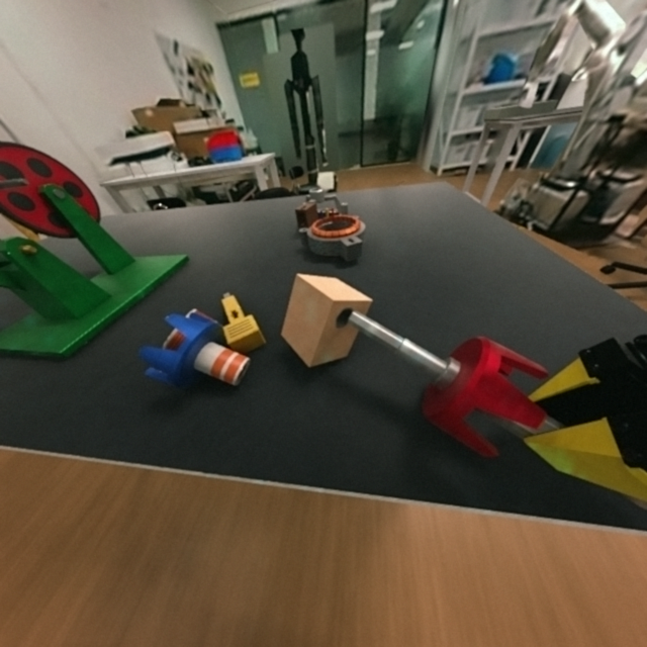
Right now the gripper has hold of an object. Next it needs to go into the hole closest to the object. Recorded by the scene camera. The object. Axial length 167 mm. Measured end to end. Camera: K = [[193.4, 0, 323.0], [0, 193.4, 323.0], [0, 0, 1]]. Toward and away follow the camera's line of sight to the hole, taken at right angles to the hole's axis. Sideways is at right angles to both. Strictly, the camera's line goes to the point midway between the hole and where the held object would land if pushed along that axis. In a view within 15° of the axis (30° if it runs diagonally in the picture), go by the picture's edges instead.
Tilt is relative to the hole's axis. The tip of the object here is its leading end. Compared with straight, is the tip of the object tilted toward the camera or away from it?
The tip is tilted 20° toward the camera.

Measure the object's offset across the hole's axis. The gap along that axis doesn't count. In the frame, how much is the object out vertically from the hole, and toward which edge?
3.6 mm, toward the top edge

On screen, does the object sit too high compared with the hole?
Yes

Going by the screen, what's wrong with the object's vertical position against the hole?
It's high
